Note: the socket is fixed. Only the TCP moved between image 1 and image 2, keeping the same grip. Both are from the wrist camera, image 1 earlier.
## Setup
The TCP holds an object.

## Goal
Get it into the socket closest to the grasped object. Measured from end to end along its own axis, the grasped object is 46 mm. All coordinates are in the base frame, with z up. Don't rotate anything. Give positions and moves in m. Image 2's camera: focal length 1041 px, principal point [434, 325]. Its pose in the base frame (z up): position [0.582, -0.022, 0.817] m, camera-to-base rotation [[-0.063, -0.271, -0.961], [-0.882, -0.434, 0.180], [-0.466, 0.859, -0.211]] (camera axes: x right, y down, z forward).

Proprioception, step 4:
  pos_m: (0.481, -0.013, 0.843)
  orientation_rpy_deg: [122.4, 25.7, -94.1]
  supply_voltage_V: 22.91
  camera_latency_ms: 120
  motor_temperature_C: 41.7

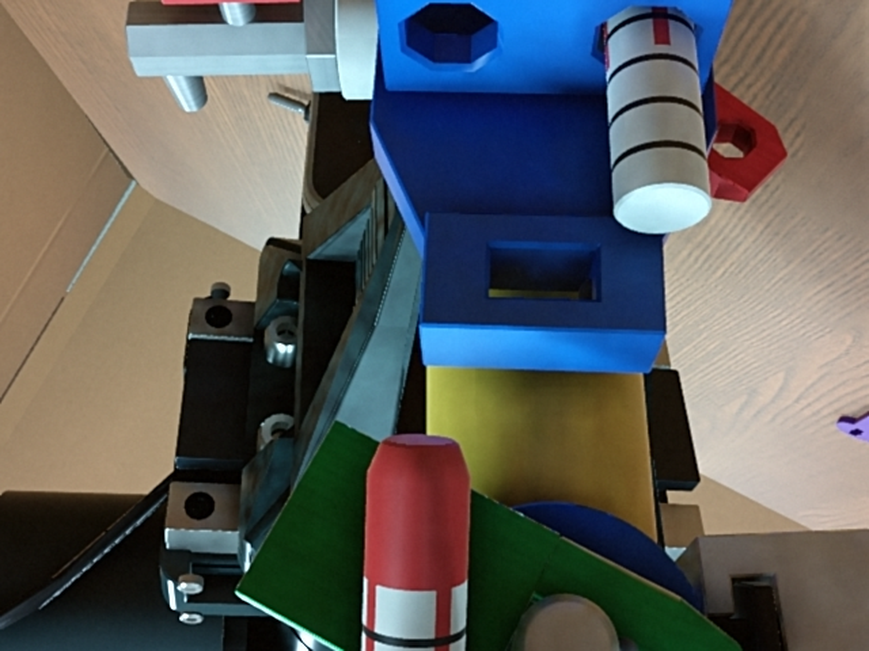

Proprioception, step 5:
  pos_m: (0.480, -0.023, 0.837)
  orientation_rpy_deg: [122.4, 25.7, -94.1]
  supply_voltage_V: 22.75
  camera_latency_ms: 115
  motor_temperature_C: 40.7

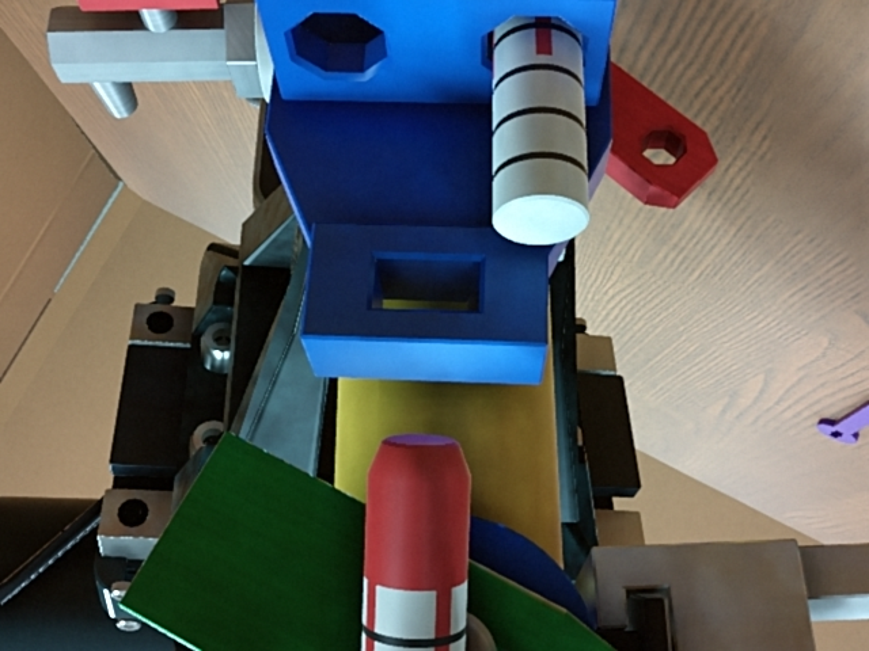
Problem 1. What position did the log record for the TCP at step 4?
(0.481, -0.013, 0.843)
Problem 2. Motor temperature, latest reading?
40.7 C
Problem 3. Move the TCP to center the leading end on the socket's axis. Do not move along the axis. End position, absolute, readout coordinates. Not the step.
(0.481, -0.014, 0.841)
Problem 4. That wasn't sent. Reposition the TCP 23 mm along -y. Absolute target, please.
(0.480, -0.046, 0.837)
